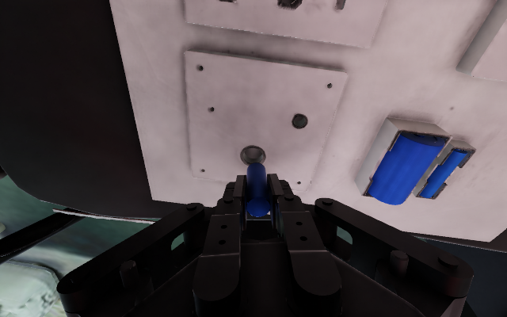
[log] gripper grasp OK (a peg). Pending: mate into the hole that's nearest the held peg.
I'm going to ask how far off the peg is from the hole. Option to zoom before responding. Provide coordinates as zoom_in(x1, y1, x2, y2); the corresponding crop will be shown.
zoom_in(210, 130, 310, 230)
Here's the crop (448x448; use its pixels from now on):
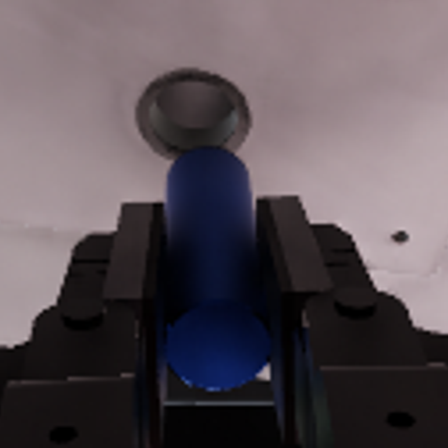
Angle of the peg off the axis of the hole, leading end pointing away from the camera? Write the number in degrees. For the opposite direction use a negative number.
10
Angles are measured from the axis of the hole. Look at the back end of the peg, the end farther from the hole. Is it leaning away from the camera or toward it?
Toward it
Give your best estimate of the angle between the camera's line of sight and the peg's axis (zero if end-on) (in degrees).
28
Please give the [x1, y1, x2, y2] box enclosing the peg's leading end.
[165, 144, 250, 219]
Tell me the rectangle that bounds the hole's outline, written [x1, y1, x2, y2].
[149, 80, 237, 153]
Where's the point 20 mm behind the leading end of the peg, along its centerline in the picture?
(211, 238)
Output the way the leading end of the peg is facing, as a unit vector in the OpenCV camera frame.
[-0.02, -0.42, 0.91]
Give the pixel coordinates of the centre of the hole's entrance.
(193, 117)
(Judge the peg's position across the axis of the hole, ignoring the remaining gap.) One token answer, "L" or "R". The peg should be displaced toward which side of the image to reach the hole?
L
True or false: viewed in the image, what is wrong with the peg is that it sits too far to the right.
True
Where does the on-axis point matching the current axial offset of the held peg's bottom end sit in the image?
(189, 150)
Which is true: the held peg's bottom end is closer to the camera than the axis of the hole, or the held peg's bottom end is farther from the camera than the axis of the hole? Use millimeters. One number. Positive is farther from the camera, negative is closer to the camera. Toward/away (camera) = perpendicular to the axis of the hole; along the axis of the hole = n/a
7
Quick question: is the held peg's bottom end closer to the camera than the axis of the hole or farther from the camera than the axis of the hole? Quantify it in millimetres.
7 mm farther
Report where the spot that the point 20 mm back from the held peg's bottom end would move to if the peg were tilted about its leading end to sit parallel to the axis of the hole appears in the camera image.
(202, 254)
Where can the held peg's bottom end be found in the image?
(207, 182)
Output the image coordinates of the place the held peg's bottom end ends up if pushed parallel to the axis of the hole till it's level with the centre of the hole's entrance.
(210, 149)
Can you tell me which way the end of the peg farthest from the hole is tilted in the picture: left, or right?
Right
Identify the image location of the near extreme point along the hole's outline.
(196, 80)
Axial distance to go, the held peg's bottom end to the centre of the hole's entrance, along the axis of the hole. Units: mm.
11 mm
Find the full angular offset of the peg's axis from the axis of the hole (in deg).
11
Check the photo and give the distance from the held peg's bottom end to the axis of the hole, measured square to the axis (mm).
8
